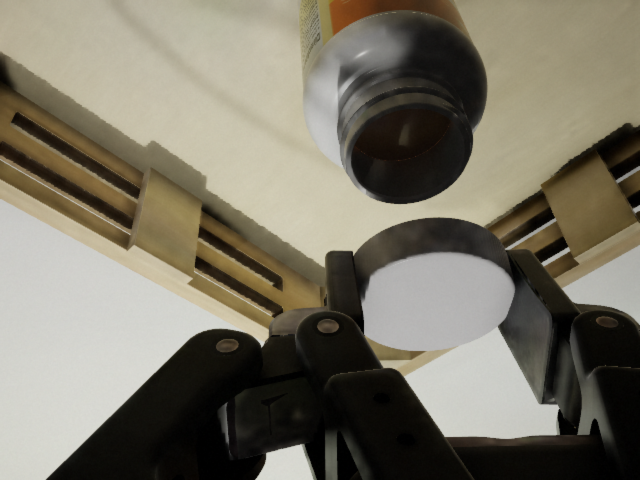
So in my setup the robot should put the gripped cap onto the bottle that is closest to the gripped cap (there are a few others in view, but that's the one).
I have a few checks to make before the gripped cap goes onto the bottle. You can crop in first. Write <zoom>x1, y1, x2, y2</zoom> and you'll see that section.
<zoom>260, 70, 610, 420</zoom>
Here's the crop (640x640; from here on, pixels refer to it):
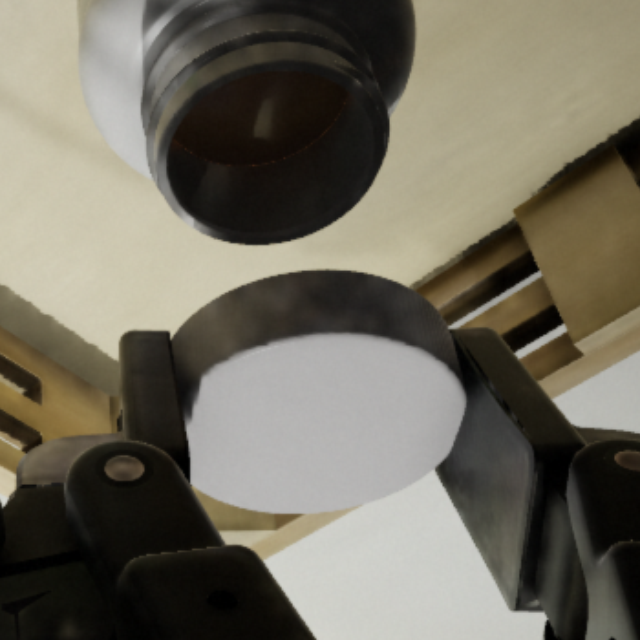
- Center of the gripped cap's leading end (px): (304, 369)
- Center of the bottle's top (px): (270, 160)
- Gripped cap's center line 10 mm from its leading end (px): (314, 427)
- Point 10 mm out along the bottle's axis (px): (280, 201)
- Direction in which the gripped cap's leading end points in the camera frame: [-0.02, -0.74, 0.67]
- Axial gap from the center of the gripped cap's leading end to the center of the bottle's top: 33 mm
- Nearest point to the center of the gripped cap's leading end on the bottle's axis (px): (306, 309)
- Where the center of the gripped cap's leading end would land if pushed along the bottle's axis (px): (270, 219)

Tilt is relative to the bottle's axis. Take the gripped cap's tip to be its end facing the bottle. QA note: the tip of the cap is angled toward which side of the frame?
Right

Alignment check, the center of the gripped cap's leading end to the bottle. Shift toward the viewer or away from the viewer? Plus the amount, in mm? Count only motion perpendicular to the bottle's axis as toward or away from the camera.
Toward, 12 mm

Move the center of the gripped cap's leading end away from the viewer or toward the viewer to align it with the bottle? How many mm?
Toward, 12 mm

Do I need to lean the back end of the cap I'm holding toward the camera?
Yes.

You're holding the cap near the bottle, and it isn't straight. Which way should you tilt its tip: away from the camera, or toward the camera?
away

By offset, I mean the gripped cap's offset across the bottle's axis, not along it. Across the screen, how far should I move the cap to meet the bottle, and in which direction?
2 mm to the right

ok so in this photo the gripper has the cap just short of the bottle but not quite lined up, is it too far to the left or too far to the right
too far to the left
